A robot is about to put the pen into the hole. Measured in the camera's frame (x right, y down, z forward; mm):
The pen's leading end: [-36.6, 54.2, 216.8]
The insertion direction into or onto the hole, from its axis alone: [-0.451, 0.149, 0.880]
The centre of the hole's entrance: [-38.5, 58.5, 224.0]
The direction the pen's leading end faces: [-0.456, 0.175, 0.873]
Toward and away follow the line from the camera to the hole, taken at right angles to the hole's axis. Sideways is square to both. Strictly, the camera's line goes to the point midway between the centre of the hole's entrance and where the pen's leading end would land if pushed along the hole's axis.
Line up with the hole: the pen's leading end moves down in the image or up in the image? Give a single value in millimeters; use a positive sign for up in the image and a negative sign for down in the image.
-2.4
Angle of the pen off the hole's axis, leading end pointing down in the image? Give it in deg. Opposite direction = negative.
2
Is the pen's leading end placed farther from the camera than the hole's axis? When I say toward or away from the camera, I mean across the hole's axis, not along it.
no
